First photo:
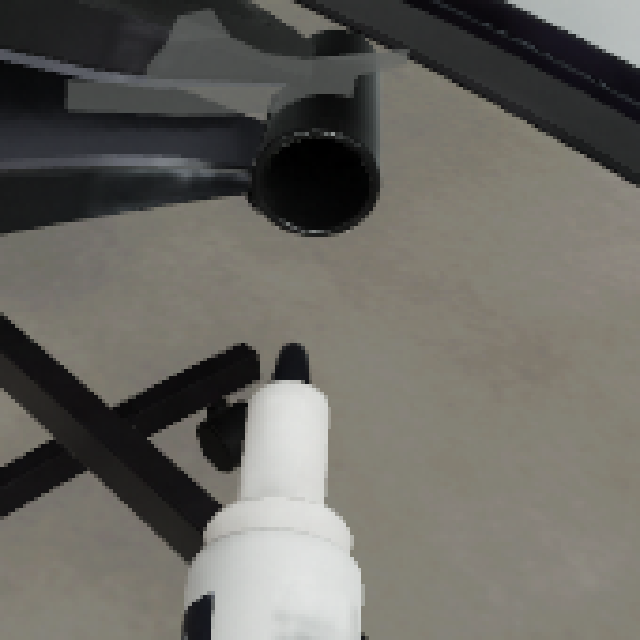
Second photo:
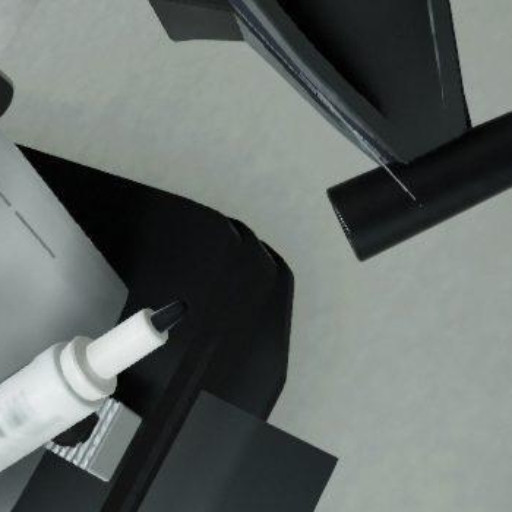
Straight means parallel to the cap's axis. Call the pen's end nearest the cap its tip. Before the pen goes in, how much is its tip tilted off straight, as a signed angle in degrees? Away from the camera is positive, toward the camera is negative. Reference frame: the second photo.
-12.6°

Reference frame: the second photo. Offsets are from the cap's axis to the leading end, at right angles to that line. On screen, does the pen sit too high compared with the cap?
No

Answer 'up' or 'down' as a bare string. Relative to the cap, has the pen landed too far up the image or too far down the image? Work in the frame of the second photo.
down

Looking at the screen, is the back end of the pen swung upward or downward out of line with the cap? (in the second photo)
downward

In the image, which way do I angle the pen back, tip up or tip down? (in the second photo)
Tip down

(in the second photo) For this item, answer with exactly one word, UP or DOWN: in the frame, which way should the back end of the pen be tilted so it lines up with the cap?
UP

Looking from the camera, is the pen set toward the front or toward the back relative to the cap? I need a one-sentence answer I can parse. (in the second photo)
It is set toward the back.

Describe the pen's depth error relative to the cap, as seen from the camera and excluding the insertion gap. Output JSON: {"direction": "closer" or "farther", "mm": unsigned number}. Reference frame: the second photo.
{"direction": "farther", "mm": 1.4}
